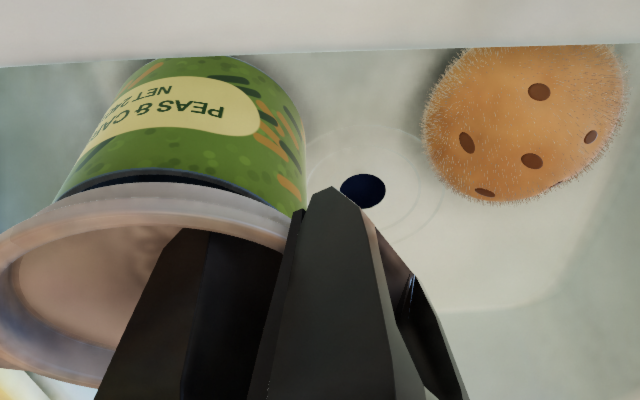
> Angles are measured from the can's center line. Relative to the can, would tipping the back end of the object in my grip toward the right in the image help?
No

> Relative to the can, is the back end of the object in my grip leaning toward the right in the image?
Yes

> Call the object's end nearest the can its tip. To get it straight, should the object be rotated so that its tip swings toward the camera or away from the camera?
Away from the camera

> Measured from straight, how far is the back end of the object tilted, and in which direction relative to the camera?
4°, away from the camera

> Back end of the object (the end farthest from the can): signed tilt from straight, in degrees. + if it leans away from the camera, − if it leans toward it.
4°

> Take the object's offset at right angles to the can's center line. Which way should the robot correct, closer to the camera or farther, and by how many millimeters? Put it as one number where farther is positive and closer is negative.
+16 mm
